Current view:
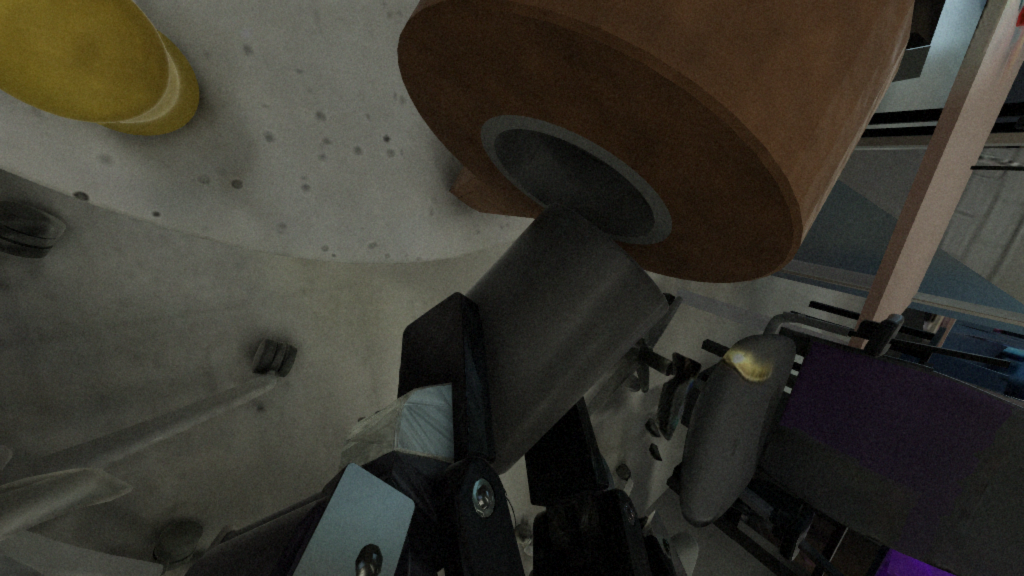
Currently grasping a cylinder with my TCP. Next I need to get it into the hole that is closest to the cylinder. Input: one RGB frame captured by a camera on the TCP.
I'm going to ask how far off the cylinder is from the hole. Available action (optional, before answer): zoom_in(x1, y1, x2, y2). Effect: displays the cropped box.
zoom_in(310, 0, 830, 520)
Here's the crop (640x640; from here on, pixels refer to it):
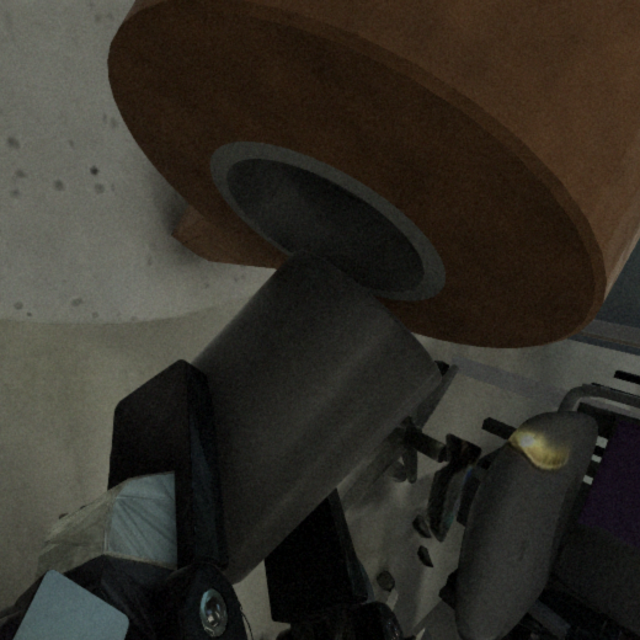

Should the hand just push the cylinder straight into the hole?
Not yet. Tilt the cylinder's back end 14° to the right and 4° nearer to the camera, pivoting on its leading end. Move the cylinder 17.0 mm to the left and 11.2 mm nearer to the camera. Then guide it straight in.
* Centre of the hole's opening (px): (320, 234)
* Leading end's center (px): (364, 315)
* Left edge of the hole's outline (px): (227, 185)
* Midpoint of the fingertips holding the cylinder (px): (232, 423)
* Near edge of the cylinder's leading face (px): (382, 302)
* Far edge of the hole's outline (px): (312, 265)
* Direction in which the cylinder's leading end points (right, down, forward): [0.69, -0.72, -0.08]
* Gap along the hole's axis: 7.7 mm
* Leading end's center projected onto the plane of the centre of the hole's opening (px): (381, 286)
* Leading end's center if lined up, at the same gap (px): (301, 266)
